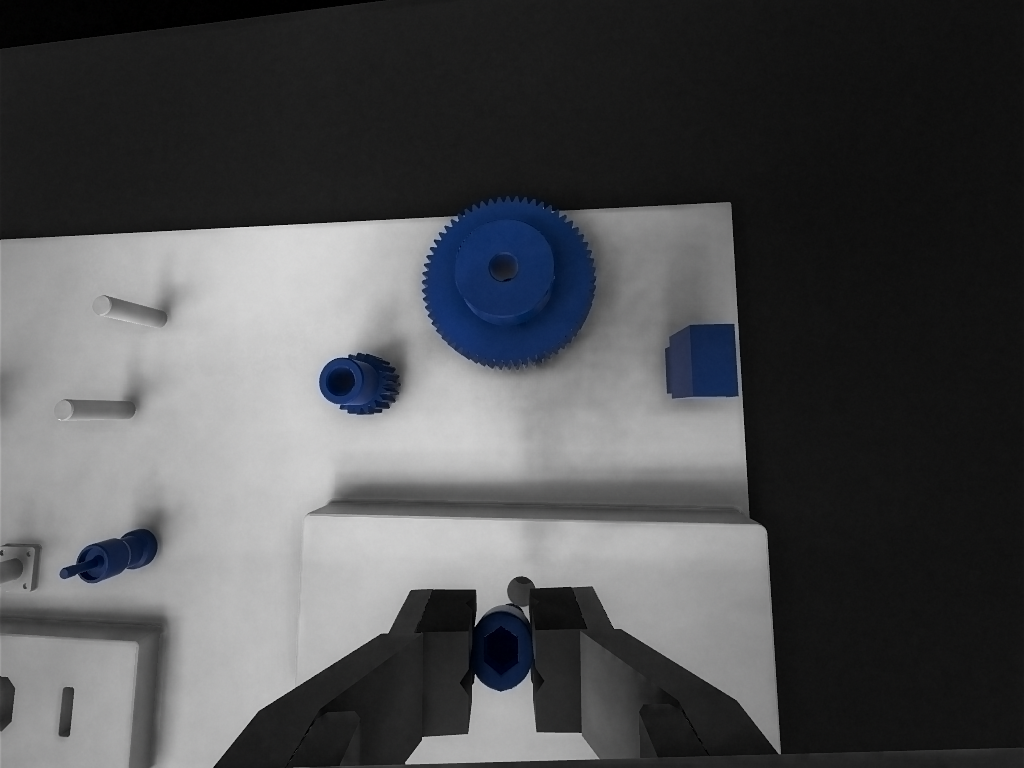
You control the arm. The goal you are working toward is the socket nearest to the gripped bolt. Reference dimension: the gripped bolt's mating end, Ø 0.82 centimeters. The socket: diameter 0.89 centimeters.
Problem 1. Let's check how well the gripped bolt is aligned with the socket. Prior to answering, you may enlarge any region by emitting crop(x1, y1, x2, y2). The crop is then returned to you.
crop(390, 508, 650, 768)
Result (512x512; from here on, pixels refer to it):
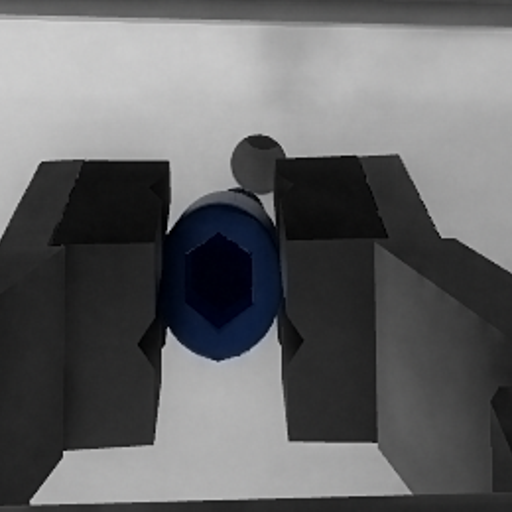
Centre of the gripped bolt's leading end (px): (237, 222)

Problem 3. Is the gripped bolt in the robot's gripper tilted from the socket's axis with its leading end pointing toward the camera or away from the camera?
Away

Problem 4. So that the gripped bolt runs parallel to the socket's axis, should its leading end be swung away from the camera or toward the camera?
Toward
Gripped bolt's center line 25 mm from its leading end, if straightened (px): (216, 375)
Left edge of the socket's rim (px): (231, 159)
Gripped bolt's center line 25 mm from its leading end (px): (221, 271)
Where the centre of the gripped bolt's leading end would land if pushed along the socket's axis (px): (246, 161)
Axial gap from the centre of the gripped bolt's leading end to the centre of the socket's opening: 16.0 mm
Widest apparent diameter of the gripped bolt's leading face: 73 px
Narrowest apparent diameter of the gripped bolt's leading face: 60 px
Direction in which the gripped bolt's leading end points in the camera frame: [0.07, 0.43, 0.90]
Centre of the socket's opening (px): (259, 164)
